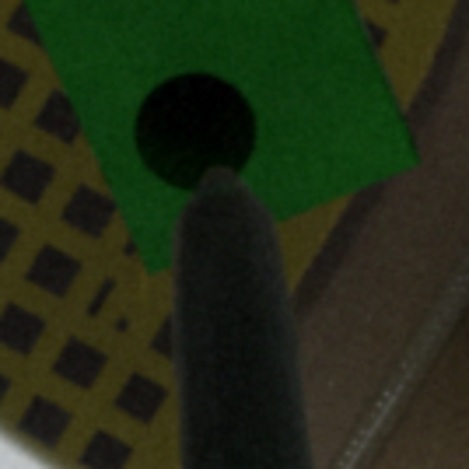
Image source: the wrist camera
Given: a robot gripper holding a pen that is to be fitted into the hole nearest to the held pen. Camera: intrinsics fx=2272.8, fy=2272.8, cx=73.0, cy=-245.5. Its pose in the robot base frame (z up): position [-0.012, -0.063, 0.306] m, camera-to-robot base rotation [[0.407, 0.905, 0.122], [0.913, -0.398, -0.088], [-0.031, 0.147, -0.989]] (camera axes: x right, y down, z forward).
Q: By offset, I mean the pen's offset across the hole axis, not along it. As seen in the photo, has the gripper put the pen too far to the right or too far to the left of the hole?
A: It has put it too far to the right.
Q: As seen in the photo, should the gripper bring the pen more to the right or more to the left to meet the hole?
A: It should bring it more to the left.
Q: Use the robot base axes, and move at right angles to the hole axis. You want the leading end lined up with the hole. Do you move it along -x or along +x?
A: -x
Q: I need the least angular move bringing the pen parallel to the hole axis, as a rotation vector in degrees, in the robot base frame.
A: [0, 0, 0]
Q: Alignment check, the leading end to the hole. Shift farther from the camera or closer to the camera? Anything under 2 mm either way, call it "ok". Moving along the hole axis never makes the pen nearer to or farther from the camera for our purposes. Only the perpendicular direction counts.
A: closer
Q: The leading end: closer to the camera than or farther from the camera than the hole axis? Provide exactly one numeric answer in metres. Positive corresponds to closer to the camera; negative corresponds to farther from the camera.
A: -0.0033
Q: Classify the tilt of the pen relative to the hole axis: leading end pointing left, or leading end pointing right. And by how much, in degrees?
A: 0°
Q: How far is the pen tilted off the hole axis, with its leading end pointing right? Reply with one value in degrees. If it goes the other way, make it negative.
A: 0
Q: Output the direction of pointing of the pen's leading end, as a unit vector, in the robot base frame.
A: [-0.01, 0.01, -1.00]
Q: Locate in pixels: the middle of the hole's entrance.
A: (195, 132)
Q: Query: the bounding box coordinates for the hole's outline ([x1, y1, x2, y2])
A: [134, 73, 256, 190]
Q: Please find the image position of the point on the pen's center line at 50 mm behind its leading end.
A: (237, 373)
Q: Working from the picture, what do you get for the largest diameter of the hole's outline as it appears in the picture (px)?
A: 122 px
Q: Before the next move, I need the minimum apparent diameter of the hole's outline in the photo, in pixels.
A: 117 px
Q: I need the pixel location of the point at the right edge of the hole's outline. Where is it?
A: (256, 127)
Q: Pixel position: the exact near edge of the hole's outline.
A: (190, 72)
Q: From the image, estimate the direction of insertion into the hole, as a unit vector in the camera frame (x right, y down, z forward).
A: [0.03, -0.15, 0.99]
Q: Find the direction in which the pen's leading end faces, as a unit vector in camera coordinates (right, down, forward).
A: [0.03, -0.15, 0.99]
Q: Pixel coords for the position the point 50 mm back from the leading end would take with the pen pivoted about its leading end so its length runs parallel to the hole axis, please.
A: (238, 370)
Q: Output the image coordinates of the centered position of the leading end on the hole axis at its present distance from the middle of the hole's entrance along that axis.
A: (196, 150)
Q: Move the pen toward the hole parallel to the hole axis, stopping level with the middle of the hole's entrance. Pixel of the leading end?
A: (218, 158)
